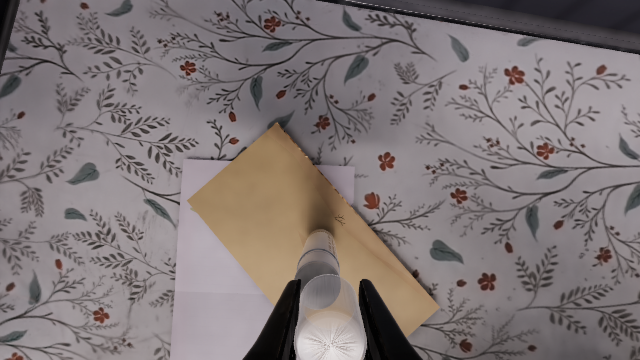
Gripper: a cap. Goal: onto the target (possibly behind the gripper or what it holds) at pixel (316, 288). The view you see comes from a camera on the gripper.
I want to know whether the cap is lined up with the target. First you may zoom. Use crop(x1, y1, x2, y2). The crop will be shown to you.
crop(270, 240, 390, 360)
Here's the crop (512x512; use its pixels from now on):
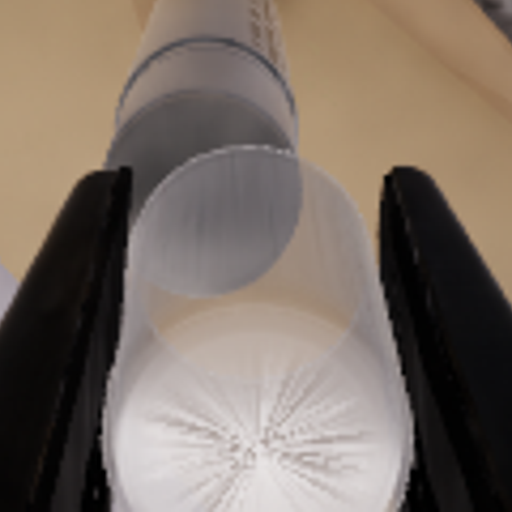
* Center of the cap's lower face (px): (250, 265)
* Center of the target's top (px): (200, 205)
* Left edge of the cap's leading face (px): (128, 261)
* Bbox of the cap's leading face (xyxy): [128, 144, 373, 384]
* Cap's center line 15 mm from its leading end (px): (254, 362)
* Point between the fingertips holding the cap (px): (251, 223)
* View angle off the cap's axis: 31 deg
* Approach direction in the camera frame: [0.02, 0.05, 1.00]
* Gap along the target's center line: 5.2 mm
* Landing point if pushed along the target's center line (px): (249, 241)
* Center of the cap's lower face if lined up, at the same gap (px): (198, 226)
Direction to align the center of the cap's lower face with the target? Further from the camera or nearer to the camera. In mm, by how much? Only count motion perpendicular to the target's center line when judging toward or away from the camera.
3.8 mm nearer
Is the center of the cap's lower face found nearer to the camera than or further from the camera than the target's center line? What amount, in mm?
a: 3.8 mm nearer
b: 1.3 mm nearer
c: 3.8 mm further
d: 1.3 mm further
c
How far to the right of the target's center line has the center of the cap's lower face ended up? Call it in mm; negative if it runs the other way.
5.6
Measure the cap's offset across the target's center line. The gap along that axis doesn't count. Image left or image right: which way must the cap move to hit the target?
Image left
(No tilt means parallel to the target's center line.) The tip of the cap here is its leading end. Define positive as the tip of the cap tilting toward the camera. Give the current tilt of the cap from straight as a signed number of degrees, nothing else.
5
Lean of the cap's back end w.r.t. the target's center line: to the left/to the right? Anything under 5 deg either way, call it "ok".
ok
